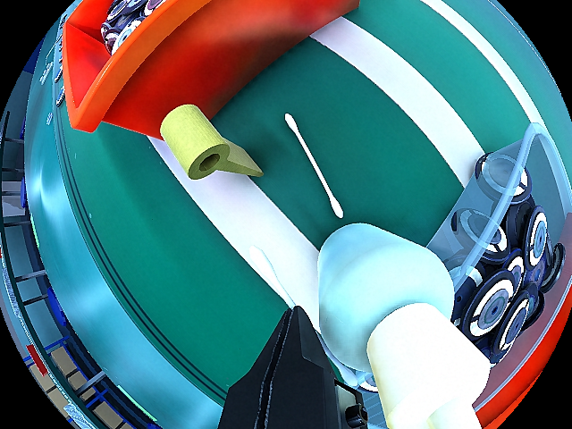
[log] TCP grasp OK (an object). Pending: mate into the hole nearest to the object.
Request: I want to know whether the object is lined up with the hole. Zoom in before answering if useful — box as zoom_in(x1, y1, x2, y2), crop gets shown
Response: zoom_in(120, 110, 340, 330)
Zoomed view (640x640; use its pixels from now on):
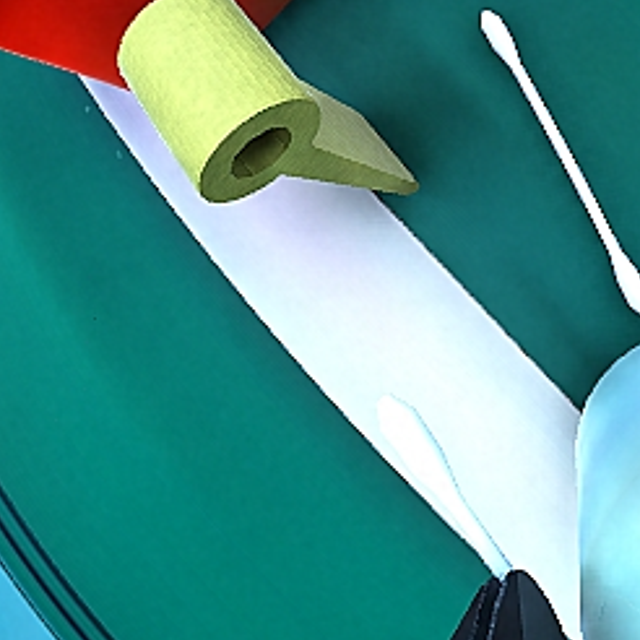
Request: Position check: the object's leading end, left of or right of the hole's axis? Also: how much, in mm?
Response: Left, 6.4 mm
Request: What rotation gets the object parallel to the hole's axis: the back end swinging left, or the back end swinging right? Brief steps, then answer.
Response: Leading end at (382, 397)
20 mm back along its center line: (476, 533)
If it were straight, that would be at (490, 524)
The difference has a component of 16.1 px left
At about 8.22 px/mm, that's 16.1 / 8.22 = 2.0 mm
Its back end leans asin(2.0 / 20) = 6° that way, so its leading end points right
Final answer: Right
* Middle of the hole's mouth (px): (261, 153)
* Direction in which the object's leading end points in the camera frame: [-0.55, -0.83, 0.04]
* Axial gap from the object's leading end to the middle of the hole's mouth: 33.3 mm
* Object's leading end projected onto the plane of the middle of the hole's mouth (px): (225, 189)
